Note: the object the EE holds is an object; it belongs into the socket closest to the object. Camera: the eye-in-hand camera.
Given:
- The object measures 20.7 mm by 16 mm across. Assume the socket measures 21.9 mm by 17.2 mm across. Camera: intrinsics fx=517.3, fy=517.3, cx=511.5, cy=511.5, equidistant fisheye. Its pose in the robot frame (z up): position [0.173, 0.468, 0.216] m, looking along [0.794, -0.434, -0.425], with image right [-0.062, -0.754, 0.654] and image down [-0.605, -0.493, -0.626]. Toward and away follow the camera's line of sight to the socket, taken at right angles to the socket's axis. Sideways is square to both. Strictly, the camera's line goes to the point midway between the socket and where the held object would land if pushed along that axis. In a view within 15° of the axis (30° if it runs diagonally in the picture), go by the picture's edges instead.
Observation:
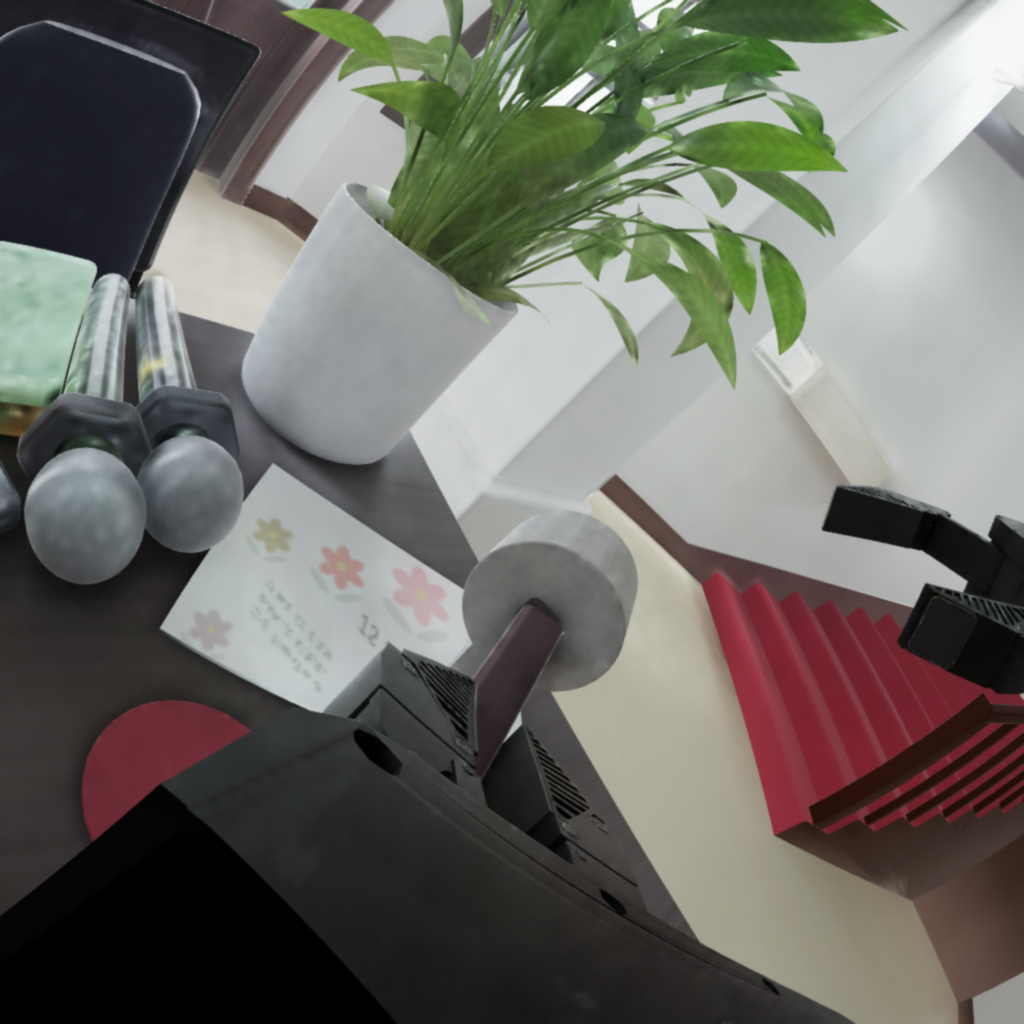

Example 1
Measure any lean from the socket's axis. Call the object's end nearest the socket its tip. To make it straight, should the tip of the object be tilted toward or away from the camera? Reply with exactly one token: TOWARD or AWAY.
AWAY

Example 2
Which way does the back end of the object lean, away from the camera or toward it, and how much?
Away from the camera, 5.0 degrees.

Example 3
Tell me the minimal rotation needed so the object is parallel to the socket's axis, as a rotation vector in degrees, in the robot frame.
[2, 4, -2]

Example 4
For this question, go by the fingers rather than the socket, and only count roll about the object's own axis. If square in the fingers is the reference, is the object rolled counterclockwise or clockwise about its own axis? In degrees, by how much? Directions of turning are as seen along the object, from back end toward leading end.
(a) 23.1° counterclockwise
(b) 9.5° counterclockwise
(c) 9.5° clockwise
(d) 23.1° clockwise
b

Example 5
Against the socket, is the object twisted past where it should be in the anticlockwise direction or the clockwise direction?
anticlockwise

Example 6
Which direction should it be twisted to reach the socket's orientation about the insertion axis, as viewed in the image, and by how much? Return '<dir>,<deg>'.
clockwise,11.2

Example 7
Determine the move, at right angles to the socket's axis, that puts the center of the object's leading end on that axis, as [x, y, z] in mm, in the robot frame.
[0.0, 0.0, -0.8]

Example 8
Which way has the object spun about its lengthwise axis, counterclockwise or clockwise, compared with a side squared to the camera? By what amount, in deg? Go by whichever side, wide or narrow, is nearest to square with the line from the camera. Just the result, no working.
clockwise, 5.8°

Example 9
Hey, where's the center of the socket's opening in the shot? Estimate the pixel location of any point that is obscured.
(539,622)

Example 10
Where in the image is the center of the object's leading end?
(537,627)

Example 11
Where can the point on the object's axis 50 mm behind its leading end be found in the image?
(493,698)

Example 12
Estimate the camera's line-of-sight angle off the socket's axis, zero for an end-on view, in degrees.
32.5°

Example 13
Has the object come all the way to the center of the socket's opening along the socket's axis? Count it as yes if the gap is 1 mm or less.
no

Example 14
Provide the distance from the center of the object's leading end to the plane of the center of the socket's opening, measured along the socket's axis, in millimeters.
5.6 mm

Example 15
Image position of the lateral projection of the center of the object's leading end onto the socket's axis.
(536,627)

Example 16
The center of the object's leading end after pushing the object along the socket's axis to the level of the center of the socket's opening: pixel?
(541,621)

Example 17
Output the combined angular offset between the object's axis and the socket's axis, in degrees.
5.0°
